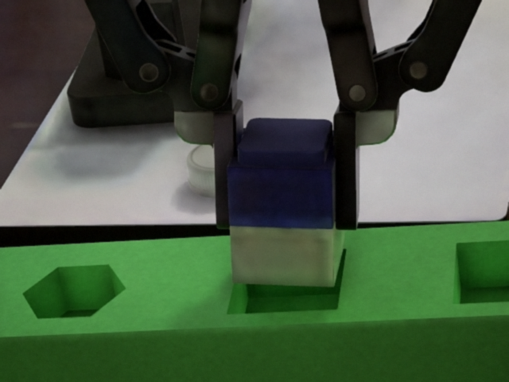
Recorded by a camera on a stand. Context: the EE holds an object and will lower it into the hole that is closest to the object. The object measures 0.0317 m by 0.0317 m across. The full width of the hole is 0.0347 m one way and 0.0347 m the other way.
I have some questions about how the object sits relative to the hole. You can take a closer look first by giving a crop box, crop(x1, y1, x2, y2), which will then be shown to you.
crop(120, 90, 400, 370)
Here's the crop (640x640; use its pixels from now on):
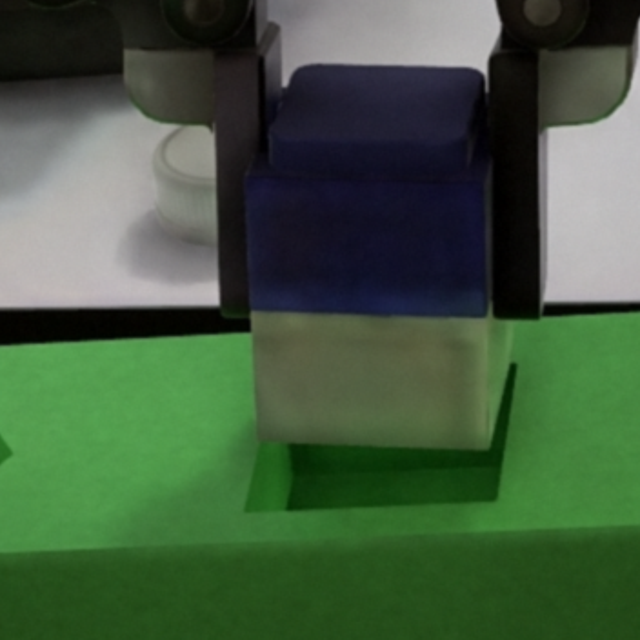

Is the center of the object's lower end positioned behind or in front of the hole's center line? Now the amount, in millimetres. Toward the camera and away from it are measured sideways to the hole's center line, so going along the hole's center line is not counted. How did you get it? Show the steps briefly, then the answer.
Leading end at (387, 394), hole at (383, 436)
Gap along the axis ≈ 5.4 mm
Pushed straight in, it lands at (392, 427)
Its miss has a component of 6.9 px away from the viewer
Scale that way ≈ 3.89 px/mm
Offset = 6.9 / 3.89 = 1.8 mm
=> behind, 1.8 mm

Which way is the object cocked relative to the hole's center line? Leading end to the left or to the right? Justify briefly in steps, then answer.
Leading end at (387, 394)
30 mm back along its center line: (381, 195)
If it were straight, that would be at (359, 207)
The difference has a component of 23.6 px to the right
At about 7.43 px/mm, that's 23.6 / 7.43 = 3.2 mm
Its rear end leans asin(3.2 / 30) = 6° that way, so its leading end points to the left
=> left

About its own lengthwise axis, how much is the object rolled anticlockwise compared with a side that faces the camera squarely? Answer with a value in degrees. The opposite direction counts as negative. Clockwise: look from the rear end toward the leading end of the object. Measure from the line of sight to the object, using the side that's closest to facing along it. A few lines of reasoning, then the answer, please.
Across its leading end, its midline runs from (274, 390) to (502, 398)
Square to the camera, that would run from (272, 398) to (502, 391)
So it's rolled about 8° clockwise
=> -8

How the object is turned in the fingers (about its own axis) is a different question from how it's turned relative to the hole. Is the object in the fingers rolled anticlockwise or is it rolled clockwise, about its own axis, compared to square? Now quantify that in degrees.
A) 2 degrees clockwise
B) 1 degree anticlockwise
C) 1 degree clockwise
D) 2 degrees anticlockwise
A

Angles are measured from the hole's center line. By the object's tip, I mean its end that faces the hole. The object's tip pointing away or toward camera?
toward

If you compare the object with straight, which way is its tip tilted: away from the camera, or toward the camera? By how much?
Toward the camera, 5 degrees

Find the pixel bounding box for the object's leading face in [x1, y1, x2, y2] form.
[255, 341, 514, 451]

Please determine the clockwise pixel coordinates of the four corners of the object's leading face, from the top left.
(291, 341), (514, 348), (489, 451), (255, 443)

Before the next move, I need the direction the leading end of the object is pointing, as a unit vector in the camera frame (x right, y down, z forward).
[0.04, 0.91, 0.41]

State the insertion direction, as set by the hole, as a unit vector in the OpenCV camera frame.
[0.14, 0.86, 0.49]

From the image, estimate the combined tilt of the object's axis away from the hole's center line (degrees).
8 degrees
